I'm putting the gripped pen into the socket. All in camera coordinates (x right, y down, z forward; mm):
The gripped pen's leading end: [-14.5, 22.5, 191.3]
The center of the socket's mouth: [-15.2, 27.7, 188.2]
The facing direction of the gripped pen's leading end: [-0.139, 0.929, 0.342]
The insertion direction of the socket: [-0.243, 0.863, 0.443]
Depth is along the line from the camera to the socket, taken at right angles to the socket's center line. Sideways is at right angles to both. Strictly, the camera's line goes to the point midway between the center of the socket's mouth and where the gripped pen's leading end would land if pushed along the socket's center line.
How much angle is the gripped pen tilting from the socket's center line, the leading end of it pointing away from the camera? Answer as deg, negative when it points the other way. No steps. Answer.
-7
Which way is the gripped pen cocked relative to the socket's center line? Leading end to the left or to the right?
right
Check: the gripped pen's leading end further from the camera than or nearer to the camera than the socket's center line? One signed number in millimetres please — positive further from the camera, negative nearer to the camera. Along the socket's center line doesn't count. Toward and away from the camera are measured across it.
5.1
